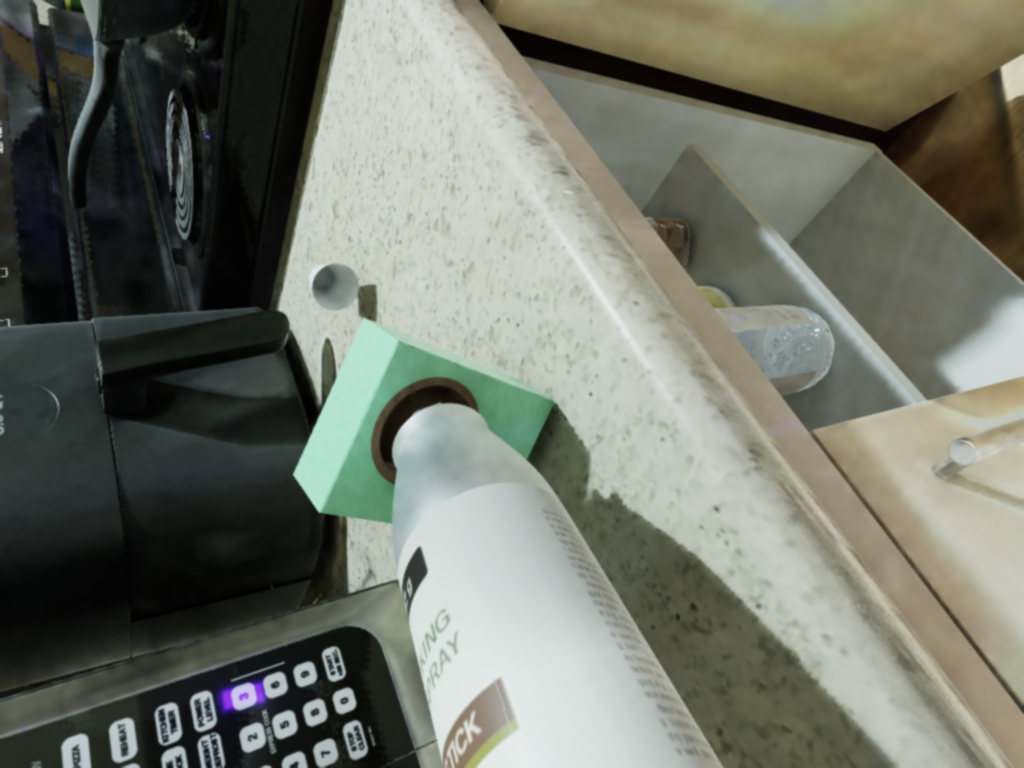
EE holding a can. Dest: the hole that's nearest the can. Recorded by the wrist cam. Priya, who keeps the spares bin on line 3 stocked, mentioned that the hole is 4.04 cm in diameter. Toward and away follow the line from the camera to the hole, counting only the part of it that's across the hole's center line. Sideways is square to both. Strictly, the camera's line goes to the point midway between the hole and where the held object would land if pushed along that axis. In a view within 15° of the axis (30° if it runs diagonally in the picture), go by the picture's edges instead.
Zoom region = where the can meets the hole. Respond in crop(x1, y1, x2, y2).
crop(180, 160, 700, 680)
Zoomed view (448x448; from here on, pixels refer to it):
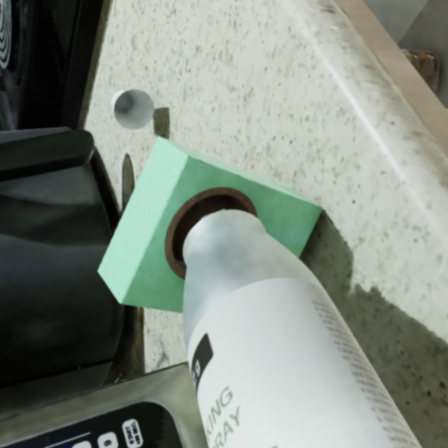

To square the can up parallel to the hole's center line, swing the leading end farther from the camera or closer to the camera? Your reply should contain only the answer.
closer

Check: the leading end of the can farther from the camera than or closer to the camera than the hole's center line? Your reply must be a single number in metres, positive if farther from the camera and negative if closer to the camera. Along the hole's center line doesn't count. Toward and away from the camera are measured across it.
-0.0049

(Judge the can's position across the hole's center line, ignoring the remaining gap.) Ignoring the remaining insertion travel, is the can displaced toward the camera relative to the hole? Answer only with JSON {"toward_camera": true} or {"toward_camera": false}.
{"toward_camera": true}

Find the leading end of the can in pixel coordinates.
(219, 233)

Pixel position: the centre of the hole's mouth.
(213, 236)

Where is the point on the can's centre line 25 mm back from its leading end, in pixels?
(233, 267)

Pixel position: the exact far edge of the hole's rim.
(239, 257)

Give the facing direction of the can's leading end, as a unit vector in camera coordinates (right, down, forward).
[-0.32, -0.48, 0.82]

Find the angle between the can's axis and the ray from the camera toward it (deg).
36

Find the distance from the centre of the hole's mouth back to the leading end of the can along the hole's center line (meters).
0.0086

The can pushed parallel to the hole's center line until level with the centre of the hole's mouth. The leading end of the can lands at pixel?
(210, 226)
